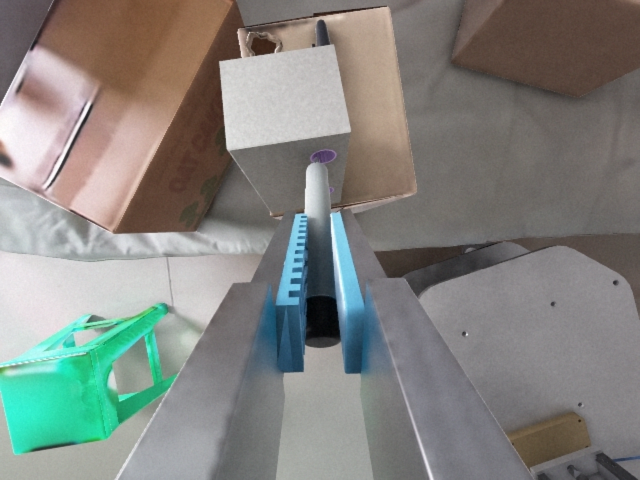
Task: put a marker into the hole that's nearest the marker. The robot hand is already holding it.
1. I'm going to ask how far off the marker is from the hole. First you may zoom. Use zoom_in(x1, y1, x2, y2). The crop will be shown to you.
zoom_in(270, 130, 370, 230)
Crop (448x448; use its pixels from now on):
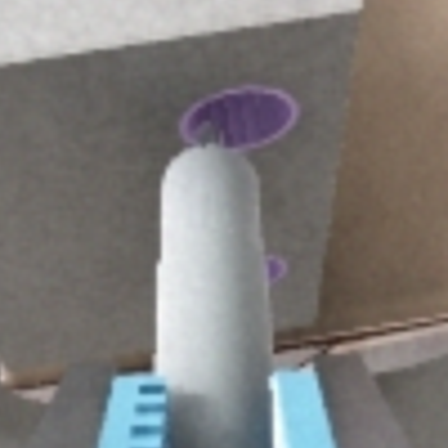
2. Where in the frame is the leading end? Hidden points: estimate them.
(209, 128)
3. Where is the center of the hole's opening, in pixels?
(238, 121)
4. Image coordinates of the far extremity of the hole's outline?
(242, 146)
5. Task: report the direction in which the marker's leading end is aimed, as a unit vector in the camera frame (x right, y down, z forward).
[-0.02, -0.77, 0.64]
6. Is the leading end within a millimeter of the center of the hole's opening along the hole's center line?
Yes
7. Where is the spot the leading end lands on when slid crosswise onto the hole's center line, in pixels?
(239, 122)
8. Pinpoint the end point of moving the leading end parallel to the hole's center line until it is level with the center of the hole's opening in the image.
(208, 127)
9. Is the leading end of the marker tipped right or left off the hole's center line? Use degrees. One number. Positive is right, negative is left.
+4.0
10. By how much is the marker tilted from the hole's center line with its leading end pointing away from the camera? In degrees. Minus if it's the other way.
+28.4
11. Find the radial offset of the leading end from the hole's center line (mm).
3.0
